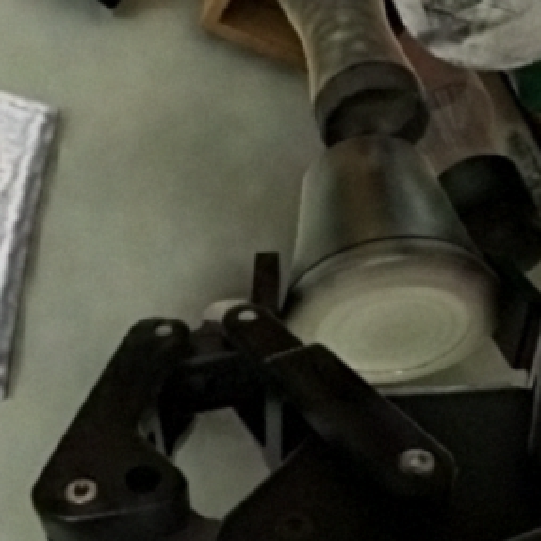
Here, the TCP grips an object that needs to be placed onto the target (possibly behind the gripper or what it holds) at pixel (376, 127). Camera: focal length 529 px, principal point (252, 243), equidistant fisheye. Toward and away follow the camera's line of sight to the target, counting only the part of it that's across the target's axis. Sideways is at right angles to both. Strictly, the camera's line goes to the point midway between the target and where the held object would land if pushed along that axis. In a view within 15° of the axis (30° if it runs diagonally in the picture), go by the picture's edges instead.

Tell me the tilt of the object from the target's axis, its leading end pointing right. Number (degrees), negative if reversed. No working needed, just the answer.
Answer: 1
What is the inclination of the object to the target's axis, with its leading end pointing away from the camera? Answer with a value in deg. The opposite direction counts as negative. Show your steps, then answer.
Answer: If it were straight, the object would be seen about 52° from end-on
It's seen about 43° from end-on
Its back end leans 52 - 43 = 9° toward the camera, so its leading end points away from the camera
Final answer: 9
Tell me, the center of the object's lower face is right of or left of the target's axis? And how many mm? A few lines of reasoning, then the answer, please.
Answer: Leading end at (368, 188), target at (376, 127)
Gap along the axis ≈ 28.7 mm
Pushed straight on, it lands at (354, 132)
Its miss has a component of 22.3 px left
Scale that way ≈ 2.54 px/mm
Offset = 22.3 / 2.54 = 8.8 mm
Final answer: Left, 8.8 mm
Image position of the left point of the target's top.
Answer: (322, 141)
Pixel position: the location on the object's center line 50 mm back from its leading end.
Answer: (389, 302)
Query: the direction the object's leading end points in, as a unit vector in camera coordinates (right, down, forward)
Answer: [0.03, -0.74, 0.68]
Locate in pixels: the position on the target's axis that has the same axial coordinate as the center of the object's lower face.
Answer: (392, 183)
